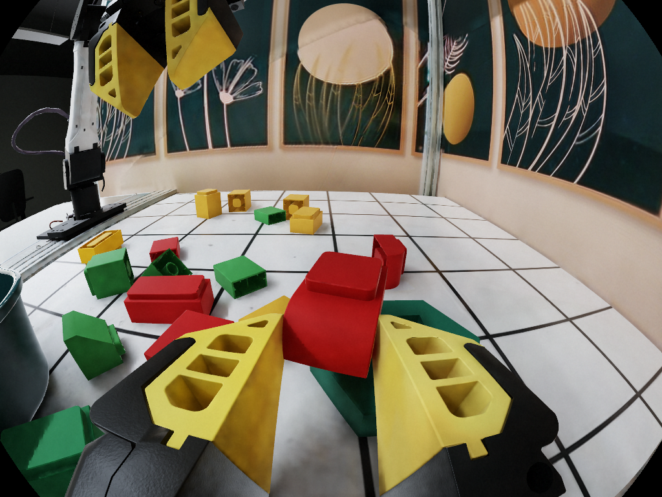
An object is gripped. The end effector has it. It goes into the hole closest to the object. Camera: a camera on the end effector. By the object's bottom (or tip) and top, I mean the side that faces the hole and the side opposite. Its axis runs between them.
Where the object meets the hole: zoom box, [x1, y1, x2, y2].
[120, 127, 490, 497]
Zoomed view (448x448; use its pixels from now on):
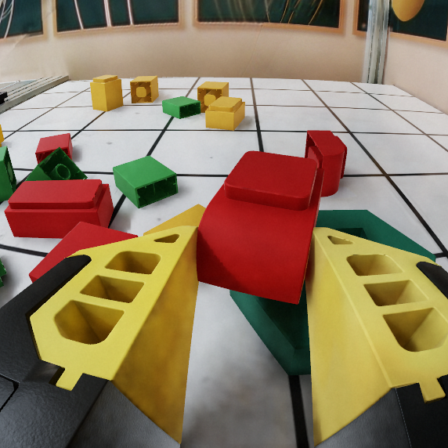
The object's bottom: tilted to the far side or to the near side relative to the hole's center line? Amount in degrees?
far side, 1°
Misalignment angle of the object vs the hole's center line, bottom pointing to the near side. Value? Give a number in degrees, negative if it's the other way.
-1
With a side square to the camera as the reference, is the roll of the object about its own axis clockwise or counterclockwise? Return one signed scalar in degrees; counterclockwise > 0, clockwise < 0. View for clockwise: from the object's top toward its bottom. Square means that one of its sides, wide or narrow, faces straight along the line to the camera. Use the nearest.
-12
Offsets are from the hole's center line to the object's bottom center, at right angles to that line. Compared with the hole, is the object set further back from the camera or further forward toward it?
Further forward
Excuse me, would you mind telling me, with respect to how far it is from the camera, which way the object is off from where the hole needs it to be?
Too near the camera
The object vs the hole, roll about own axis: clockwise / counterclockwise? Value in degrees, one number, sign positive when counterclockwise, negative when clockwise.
-16
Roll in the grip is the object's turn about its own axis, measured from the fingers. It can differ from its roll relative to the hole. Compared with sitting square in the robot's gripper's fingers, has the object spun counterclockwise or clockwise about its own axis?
clockwise
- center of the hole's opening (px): (341, 262)
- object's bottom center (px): (264, 242)
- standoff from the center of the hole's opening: 22.1 mm
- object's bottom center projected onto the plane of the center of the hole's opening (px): (262, 285)
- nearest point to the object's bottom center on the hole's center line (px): (351, 221)
